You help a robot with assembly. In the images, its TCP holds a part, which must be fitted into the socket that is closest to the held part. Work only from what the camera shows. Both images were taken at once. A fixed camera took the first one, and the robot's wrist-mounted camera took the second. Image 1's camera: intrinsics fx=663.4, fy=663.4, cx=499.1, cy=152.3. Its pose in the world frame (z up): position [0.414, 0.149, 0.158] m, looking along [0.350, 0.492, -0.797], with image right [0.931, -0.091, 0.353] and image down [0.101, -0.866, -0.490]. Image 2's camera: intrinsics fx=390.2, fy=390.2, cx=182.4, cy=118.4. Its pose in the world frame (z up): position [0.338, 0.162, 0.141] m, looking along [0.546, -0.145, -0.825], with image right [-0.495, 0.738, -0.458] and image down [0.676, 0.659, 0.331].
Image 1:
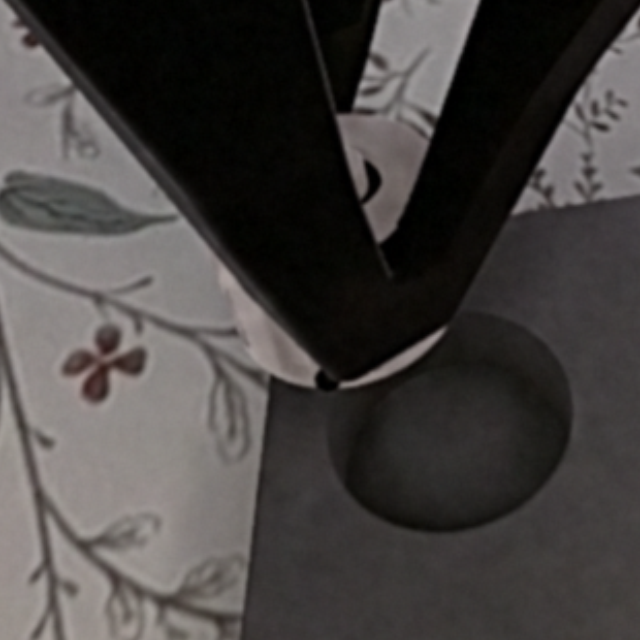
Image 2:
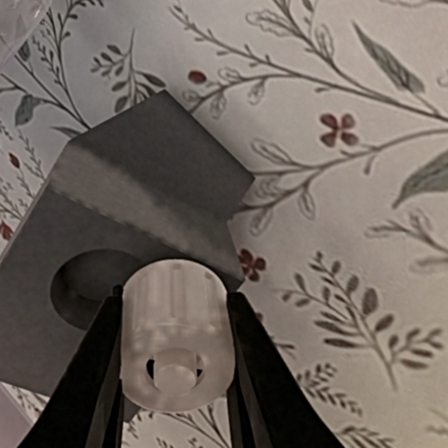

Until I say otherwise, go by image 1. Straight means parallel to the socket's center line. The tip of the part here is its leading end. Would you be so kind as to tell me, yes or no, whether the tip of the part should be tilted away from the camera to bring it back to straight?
No
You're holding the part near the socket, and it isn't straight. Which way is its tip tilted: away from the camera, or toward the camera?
away
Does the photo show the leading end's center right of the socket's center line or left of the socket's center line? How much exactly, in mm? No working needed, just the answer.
Left, 9 mm
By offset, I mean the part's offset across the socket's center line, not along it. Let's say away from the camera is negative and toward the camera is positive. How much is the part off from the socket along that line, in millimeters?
-16 mm
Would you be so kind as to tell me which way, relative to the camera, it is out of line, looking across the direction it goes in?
Away from the camera
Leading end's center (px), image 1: (351, 290)
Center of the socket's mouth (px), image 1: (450, 405)
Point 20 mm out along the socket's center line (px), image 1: (432, 286)
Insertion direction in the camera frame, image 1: [0.05, 0.82, 0.58]
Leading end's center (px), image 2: (173, 304)
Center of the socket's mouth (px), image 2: (104, 292)
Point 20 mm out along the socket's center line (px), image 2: (96, 360)
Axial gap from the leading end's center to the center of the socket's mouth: 6 mm
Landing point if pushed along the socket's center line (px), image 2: (172, 286)
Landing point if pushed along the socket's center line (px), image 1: (359, 321)
